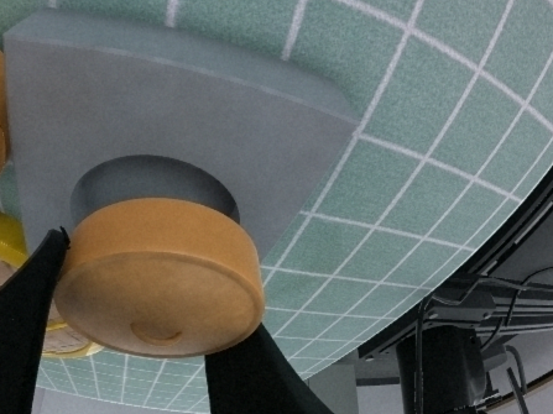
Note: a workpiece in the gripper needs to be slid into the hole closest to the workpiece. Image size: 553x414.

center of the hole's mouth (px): (153, 223)
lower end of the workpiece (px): (161, 270)
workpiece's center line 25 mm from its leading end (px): (155, 341)
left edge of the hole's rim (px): (70, 211)
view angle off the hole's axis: 50 degrees
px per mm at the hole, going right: 2.7
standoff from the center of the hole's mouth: 21.5 mm
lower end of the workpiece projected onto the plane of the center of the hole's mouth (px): (168, 220)
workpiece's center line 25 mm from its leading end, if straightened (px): (151, 343)
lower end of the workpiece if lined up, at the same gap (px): (144, 272)
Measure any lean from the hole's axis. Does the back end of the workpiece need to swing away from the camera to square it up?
Yes
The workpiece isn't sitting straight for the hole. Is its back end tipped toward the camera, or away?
Toward
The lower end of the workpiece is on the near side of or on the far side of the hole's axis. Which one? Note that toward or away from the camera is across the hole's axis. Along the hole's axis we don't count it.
near side
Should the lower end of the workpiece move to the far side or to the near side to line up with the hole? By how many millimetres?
far side, 2.8 mm
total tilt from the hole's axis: 5 degrees
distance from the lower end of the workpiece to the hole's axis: 5.9 mm
